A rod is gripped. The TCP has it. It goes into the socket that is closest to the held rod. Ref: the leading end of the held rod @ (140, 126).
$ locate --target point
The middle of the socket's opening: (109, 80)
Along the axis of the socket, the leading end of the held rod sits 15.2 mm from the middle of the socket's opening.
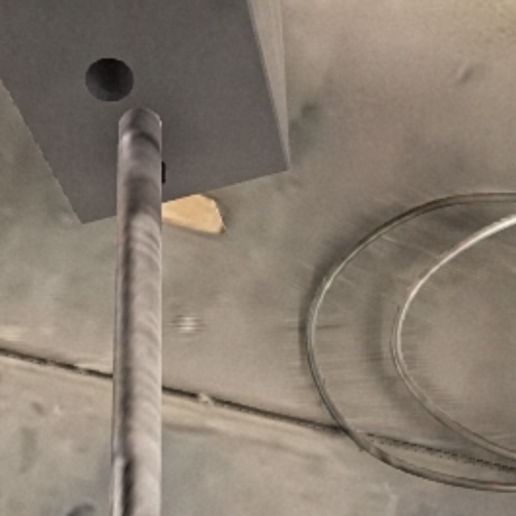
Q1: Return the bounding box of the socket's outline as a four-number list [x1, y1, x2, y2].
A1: [85, 58, 134, 101]
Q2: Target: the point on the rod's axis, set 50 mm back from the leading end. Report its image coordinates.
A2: (136, 397)
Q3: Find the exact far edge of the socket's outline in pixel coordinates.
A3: (109, 102)
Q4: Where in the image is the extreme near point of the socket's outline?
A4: (109, 57)
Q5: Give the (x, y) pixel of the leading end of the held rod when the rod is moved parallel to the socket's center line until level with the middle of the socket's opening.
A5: (141, 54)
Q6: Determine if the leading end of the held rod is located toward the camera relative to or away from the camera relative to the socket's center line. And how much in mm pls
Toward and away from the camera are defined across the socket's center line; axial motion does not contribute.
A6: toward, 4.8 mm
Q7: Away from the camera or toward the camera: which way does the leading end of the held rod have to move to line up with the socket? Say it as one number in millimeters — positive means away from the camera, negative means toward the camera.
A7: 4.8
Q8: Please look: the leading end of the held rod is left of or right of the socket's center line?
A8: right
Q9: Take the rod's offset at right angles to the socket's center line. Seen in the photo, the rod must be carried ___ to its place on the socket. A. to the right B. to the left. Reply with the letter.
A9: B
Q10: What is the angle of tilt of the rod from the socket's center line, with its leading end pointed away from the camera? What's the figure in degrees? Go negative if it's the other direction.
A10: 1
